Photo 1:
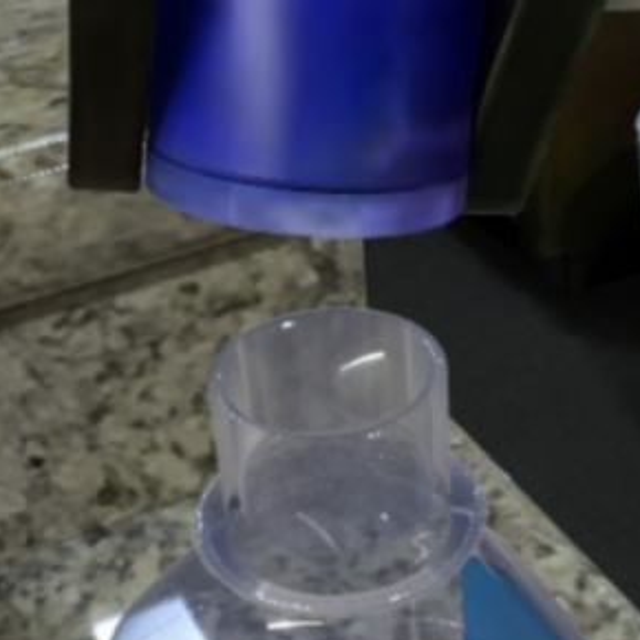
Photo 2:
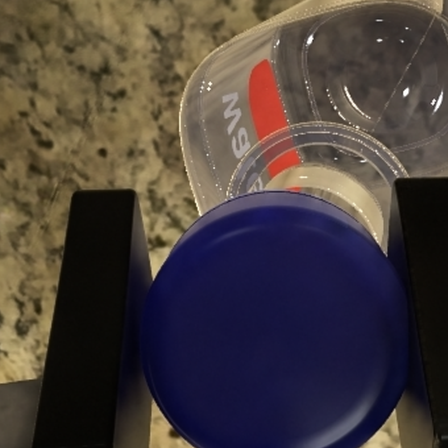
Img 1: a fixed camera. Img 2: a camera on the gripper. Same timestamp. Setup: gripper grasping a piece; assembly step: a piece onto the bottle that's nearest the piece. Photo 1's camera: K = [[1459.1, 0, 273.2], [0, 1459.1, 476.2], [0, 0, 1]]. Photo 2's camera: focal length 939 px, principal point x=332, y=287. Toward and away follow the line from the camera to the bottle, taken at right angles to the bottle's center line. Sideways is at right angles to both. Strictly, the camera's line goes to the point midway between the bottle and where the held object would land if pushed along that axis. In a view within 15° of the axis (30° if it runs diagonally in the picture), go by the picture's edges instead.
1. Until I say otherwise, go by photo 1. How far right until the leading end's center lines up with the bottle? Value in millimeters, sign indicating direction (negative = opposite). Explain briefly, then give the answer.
Leading end at x=304, y=191, bottle at x=326, y=371
Gap along the axis ≈ 20.8 mm
Pushed straight on, it lands at x=320, y=370
Its miss has a component of 5.6 px left
Scale that way ≈ 9.56 px/mm
Offset = 5.6 / 9.56 = 0.6 mm
=> 0.6
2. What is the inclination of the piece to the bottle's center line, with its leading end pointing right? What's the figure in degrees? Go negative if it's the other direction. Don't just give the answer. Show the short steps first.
Leading end at x=304, y=191
10 mm back along its center line: x=313, y=85
If it were straight, that would be at x=295, y=93
The difference has a component of 18.1 px right
At about 10.84 px/mm, that's 18.1 / 10.84 = 1.7 mm
Its rear end leans asin(1.7 / 10) = 10° that way, so its leading end points left
=> -10
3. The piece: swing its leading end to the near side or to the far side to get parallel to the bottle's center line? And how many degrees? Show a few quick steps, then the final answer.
If it were straight, the piece would be seen about 63° from end-on
It's seen about 75° from end-on
Its rear end leans 75 - 63 = 12° to the far side, so its leading end points to the near side
=> Far side, 12°
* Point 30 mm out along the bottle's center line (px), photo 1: x=302, y=102
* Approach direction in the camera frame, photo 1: [0.09, 0.78, 0.62]
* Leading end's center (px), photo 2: x=277, y=307
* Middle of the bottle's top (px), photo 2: x=304, y=256
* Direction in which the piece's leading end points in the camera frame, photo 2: [-0.06, -0.17, 0.98]
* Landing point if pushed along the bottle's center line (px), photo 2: x=300, y=254
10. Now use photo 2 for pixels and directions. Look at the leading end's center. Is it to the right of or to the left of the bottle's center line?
Left
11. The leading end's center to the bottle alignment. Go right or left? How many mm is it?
Right, 0.6 mm
